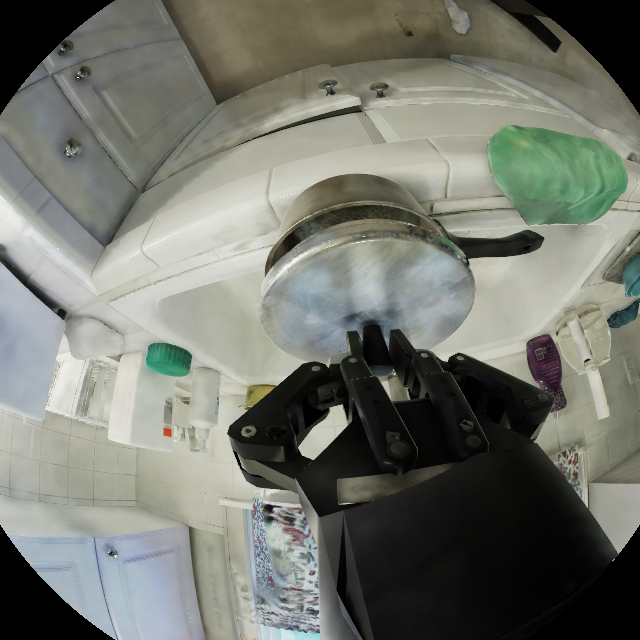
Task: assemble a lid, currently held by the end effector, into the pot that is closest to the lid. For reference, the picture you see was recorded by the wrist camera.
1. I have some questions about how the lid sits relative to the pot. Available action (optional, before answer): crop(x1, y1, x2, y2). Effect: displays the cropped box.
crop(170, 60, 510, 400)
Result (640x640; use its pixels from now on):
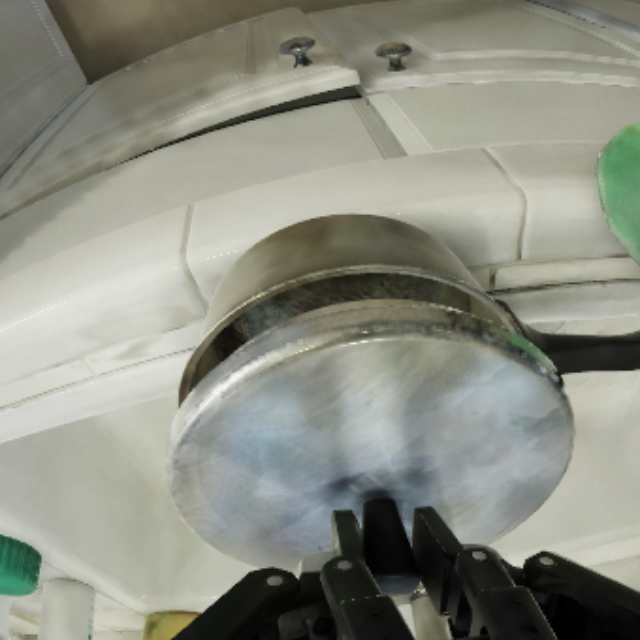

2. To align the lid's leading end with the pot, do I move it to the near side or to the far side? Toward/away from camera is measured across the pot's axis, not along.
far side

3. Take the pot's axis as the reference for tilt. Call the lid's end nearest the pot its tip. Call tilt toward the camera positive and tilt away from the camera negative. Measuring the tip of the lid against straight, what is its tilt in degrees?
-5.1°

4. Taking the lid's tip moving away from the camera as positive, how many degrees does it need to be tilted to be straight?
-5.1°

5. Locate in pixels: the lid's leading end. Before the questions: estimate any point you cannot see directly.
[369, 446]

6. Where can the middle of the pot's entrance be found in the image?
[359, 413]

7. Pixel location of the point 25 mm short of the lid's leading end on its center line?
[378, 500]

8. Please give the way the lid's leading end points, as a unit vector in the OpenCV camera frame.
[-0.03, -0.83, 0.56]

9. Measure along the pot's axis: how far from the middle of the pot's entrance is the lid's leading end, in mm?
26.3 mm

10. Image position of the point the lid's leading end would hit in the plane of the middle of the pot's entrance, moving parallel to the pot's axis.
[360, 395]
